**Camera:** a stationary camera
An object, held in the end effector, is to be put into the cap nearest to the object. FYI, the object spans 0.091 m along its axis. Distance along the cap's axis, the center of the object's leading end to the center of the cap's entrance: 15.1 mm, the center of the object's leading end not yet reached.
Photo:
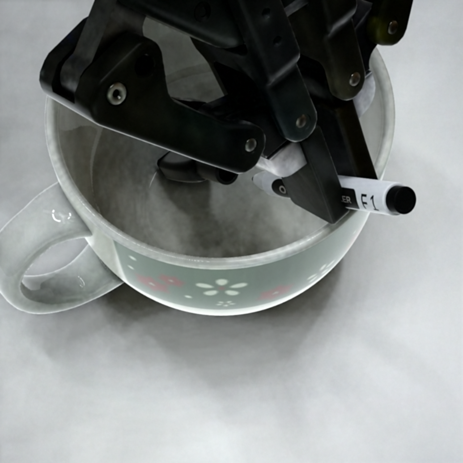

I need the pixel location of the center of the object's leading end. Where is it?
(252, 178)
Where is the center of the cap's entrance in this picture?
(227, 172)
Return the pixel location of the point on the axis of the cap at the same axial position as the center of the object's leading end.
(246, 177)
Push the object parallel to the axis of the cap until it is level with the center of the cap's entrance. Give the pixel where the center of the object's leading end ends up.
(232, 173)
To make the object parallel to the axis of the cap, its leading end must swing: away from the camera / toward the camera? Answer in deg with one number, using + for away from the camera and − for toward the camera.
-1
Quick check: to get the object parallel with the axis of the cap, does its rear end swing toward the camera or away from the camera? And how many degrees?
1 degree away
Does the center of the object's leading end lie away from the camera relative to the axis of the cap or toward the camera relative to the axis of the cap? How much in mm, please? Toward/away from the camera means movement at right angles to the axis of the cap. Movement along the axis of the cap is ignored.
2.4 mm away
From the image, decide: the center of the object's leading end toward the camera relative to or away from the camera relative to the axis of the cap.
away
